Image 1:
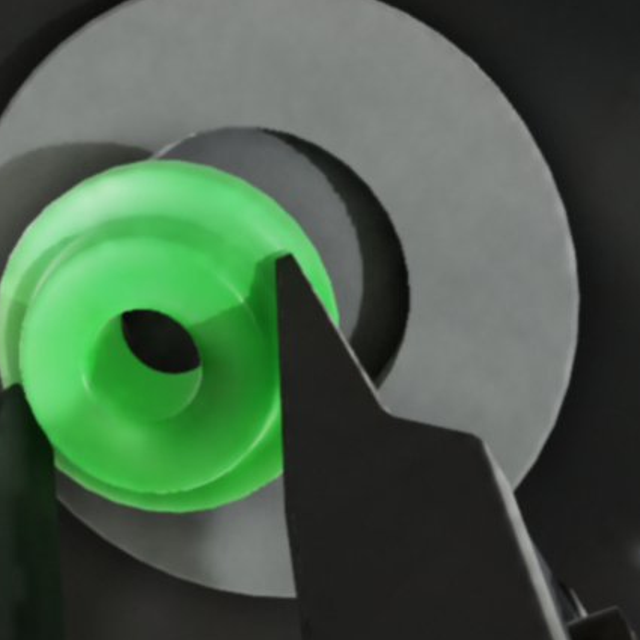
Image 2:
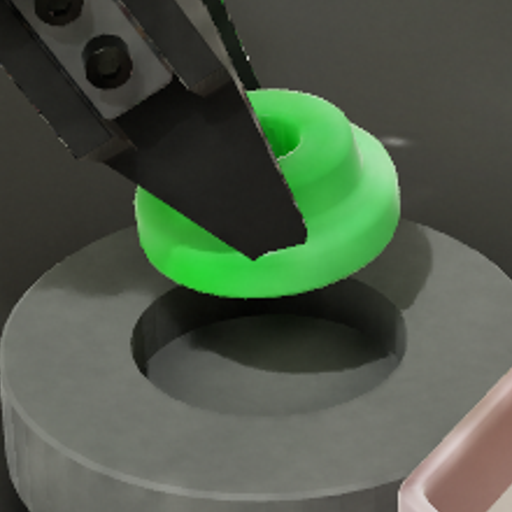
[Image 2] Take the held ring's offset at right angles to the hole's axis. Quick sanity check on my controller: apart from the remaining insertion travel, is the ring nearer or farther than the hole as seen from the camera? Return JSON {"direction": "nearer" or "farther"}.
{"direction": "farther"}
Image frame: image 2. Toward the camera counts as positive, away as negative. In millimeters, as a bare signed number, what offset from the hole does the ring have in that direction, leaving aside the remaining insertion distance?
-4.8
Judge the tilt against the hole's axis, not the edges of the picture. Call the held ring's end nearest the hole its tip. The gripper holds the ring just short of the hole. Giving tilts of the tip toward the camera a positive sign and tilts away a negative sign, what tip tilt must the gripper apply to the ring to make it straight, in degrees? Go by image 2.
+3°
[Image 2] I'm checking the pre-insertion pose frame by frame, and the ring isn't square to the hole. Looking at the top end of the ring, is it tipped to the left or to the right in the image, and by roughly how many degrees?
To the left, about 4°
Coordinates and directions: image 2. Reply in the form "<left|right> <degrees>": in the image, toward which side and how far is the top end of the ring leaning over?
left 4
